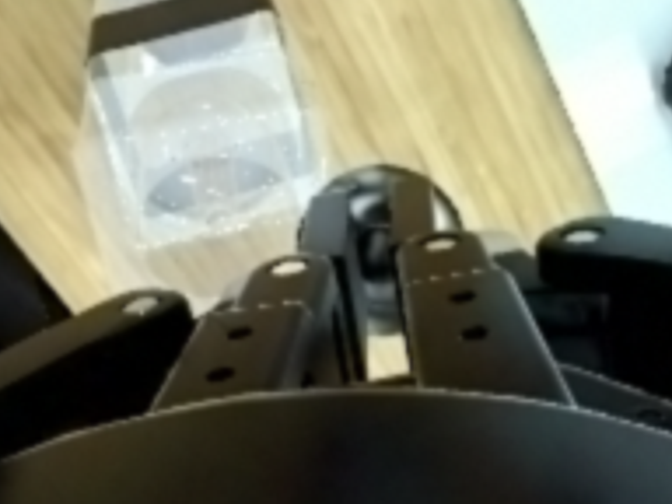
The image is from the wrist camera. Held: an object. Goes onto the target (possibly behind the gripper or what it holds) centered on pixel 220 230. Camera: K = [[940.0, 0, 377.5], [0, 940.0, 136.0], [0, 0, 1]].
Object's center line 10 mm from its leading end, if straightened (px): [394, 280]

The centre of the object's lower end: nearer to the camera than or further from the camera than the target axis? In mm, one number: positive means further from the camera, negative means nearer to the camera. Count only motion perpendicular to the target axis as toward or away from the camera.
6.4

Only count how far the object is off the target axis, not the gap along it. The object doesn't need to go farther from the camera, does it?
No, it doesn't.
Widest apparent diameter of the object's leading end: 172 px
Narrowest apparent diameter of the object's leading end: 170 px
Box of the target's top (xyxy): [67, 98, 352, 352]
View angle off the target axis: 31°
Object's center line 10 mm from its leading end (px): [379, 255]
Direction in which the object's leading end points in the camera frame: [0.04, 0.03, 1.00]

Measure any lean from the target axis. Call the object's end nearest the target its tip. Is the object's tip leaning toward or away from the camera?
It's leaning away from the camera.

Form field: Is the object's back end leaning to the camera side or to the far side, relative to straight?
The back end leans 30° to the camera side.
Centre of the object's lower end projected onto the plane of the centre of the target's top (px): [366, 215]
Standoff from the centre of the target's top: 12.9 mm
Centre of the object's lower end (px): [381, 250]
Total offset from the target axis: 28.4 mm
